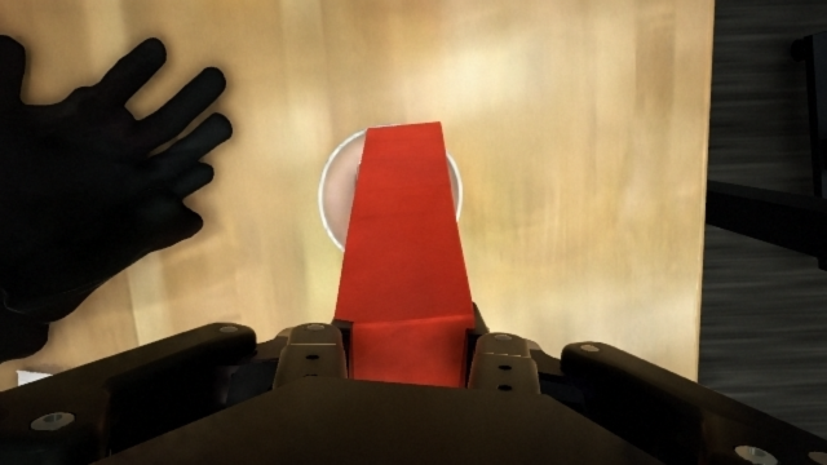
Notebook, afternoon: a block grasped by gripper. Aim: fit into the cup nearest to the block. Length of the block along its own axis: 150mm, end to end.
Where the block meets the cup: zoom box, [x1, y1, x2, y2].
[170, 0, 620, 450]
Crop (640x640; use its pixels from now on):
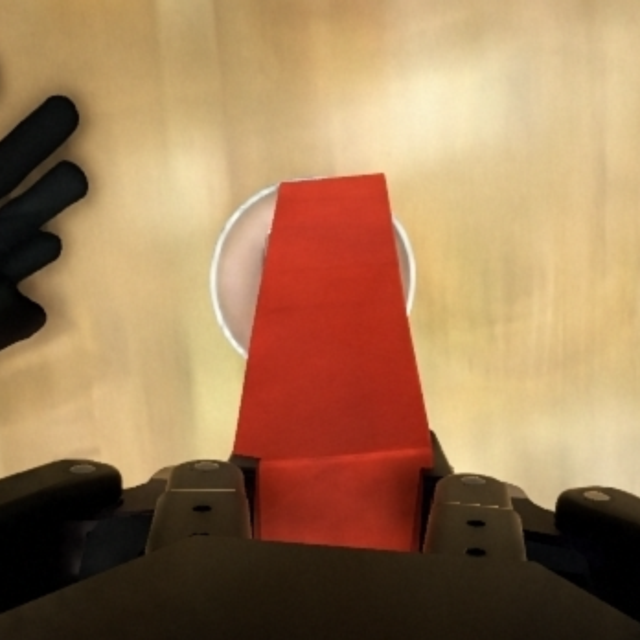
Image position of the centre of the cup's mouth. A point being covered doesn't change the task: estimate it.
(313, 283)
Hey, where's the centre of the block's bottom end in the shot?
(337, 224)
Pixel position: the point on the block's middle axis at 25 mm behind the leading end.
(337, 253)
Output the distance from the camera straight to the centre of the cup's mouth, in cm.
28.7 cm
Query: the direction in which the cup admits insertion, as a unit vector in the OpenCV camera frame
[0.00, -0.19, 0.98]
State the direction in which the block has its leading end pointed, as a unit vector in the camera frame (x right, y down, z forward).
[-0.02, -0.51, 0.86]
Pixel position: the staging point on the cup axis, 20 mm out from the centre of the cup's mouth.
(311, 290)
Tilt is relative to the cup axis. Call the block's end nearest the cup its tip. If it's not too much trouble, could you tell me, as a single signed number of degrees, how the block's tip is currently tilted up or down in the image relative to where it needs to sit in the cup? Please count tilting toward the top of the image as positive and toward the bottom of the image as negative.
+20°
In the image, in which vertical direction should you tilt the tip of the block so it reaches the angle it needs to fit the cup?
Down
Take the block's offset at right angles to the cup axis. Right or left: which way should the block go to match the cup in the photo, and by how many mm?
Left, 9.2 mm
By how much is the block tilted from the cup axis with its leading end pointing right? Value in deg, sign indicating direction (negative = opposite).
-1
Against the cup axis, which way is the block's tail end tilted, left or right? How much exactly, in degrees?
1 degree right
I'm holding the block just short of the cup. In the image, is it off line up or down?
up
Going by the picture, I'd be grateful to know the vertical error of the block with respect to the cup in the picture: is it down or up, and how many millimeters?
Up, 22.7 mm
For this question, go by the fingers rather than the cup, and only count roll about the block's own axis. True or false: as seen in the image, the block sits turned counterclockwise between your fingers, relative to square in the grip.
True
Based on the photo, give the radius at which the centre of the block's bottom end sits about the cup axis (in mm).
24.4
